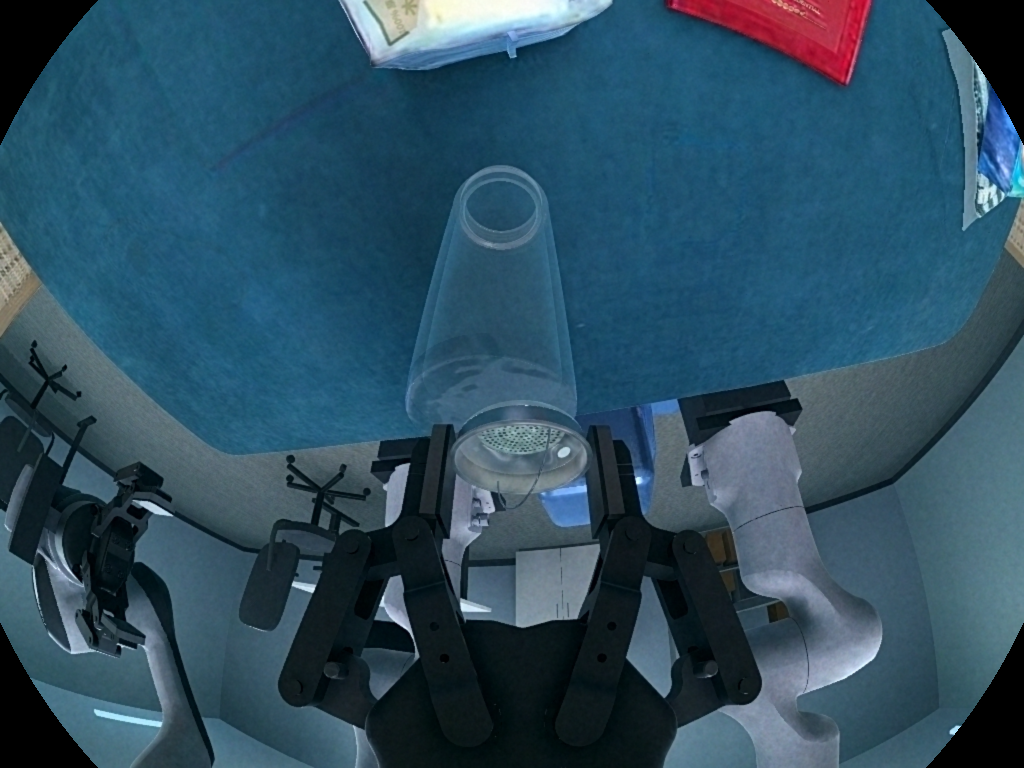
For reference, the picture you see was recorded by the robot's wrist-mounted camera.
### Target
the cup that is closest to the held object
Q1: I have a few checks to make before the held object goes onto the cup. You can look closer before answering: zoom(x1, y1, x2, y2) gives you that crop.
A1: zoom(320, 260, 770, 710)
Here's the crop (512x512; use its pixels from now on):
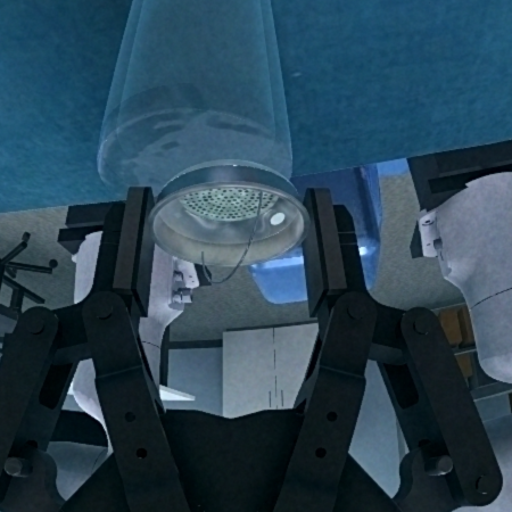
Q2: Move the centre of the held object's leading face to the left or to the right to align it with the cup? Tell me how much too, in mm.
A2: 11.6 mm left
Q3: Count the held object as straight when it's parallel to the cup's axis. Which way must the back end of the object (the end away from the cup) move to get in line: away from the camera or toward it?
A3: Away from the camera
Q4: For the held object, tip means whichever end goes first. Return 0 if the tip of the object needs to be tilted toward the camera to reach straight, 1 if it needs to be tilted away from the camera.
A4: 0
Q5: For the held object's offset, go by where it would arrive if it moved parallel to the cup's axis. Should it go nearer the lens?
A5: Yes
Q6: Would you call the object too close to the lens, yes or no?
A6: No
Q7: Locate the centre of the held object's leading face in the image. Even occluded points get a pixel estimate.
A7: [228, 193]
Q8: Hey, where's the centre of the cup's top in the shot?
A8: [193, 175]
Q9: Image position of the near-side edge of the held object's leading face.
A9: [230, 155]
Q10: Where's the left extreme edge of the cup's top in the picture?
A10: [97, 173]
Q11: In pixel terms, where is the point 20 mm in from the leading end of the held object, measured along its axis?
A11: [228, 245]
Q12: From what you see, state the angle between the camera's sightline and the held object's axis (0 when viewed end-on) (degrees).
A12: 55
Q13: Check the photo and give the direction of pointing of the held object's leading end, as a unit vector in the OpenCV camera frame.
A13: [0.00, -0.75, 0.67]
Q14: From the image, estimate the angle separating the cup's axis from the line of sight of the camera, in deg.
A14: 56
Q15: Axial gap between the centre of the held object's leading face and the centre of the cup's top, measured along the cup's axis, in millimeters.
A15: 5.1 mm
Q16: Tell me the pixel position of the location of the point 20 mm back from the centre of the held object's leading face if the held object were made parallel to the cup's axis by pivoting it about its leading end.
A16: [229, 247]
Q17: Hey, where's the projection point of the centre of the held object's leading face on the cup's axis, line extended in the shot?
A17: [193, 188]
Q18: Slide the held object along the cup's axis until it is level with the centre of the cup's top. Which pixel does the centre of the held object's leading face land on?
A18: [228, 180]
